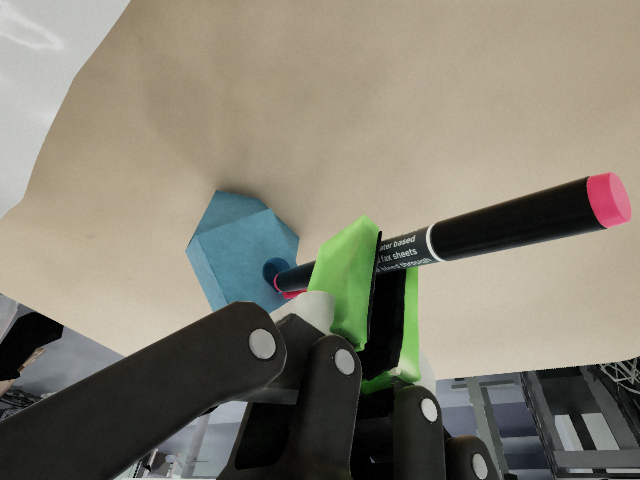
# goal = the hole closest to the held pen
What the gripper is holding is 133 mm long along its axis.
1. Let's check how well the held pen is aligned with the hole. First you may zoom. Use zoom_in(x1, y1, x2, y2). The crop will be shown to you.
zoom_in(230, 240, 340, 350)
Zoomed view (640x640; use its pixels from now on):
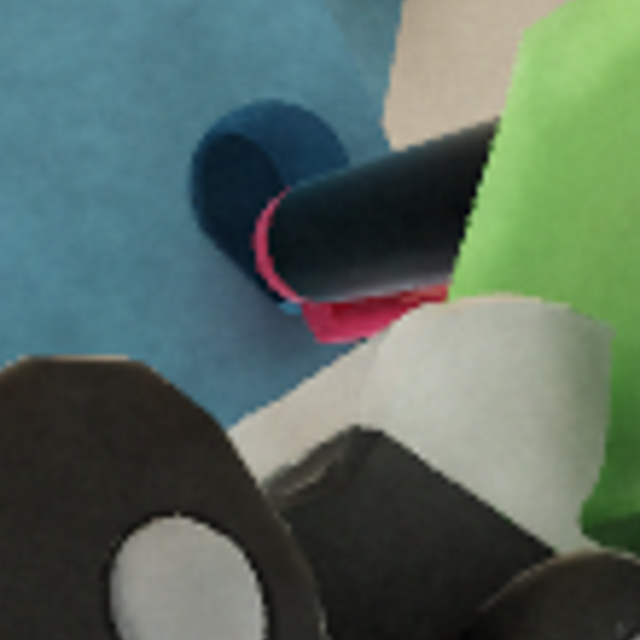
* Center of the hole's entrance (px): (281,202)
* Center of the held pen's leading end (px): (312,262)
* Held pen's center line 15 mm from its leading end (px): (393,243)
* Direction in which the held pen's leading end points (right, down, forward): [-0.53, 0.22, 0.82]
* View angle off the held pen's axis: 26 deg
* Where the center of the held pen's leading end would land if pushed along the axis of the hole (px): (302,265)
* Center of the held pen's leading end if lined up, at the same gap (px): (291,199)

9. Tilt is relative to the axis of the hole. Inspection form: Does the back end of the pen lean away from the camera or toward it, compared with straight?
The back end leans 3° away from the camera.
